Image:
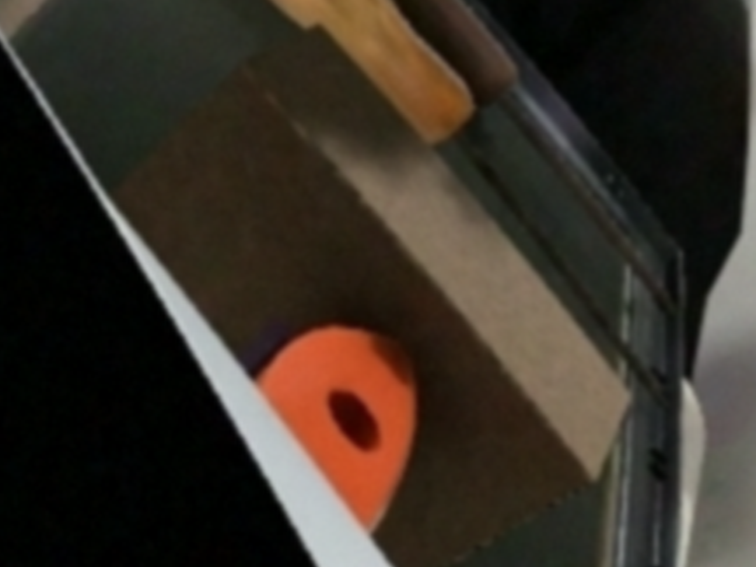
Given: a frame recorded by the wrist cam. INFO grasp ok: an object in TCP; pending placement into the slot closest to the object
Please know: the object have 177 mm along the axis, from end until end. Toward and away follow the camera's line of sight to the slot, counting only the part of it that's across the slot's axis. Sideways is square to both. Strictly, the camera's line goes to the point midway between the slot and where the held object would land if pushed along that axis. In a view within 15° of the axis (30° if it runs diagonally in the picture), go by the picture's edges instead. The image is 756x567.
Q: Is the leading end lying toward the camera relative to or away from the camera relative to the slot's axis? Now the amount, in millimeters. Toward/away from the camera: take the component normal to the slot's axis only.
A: toward, 15.3 mm
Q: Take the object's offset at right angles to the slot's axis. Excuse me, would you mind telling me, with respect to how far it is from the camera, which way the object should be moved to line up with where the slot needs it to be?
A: Farther from the camera
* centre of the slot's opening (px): (314, 417)
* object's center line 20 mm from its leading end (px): (333, 426)
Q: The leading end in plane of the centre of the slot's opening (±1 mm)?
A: yes
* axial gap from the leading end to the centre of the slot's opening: 0.1 mm
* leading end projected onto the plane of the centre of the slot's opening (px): (388, 362)
